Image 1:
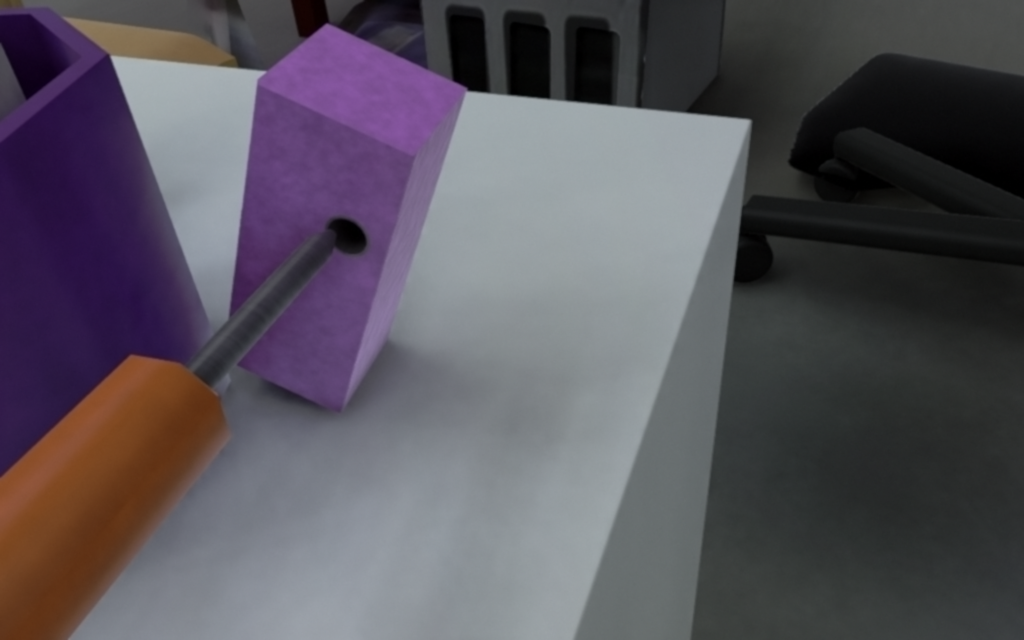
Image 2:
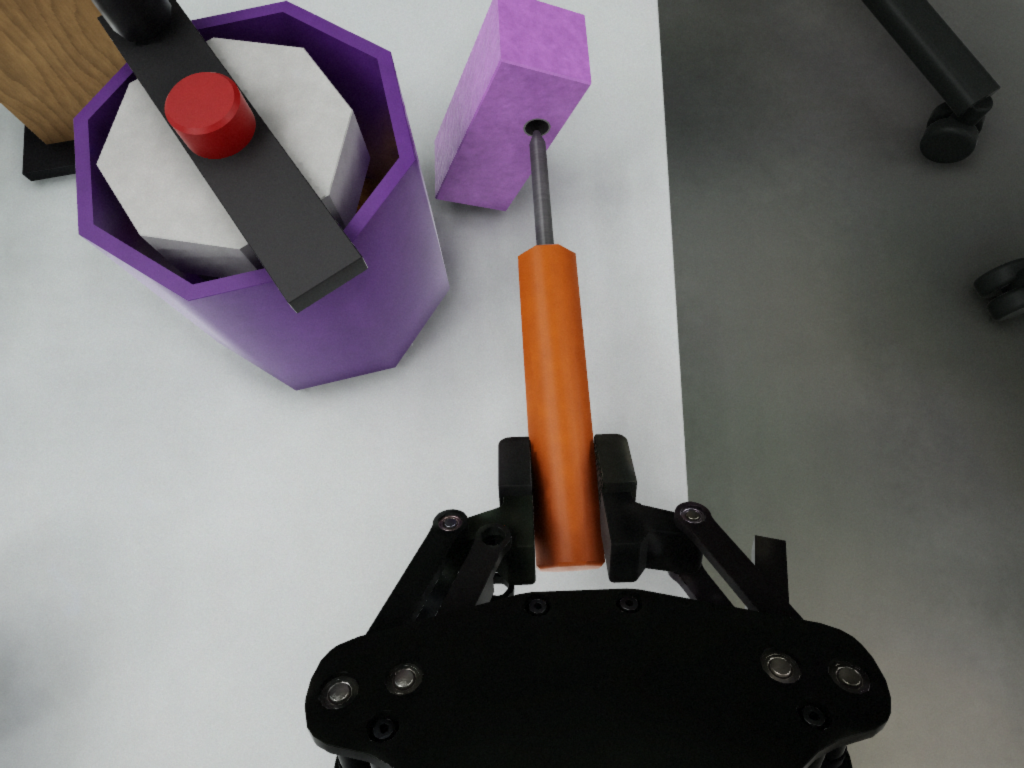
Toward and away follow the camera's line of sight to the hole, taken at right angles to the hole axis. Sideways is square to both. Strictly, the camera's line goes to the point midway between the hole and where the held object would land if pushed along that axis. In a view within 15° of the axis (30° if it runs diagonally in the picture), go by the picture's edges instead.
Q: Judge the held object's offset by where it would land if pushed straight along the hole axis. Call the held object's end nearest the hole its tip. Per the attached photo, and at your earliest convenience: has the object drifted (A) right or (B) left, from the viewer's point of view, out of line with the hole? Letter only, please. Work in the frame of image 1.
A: B
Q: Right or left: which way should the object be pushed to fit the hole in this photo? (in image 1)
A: It should be pushed to the right.
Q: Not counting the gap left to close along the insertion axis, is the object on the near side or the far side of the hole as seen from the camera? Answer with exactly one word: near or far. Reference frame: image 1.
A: near
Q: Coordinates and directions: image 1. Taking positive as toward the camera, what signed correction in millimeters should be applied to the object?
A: -2 mm
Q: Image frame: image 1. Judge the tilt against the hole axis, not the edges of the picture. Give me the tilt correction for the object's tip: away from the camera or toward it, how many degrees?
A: Toward the camera, 3°
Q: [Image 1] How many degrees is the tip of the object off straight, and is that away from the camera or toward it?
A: 3°, away from the camera
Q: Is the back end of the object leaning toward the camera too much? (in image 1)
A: Yes
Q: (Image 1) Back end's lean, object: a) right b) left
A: b
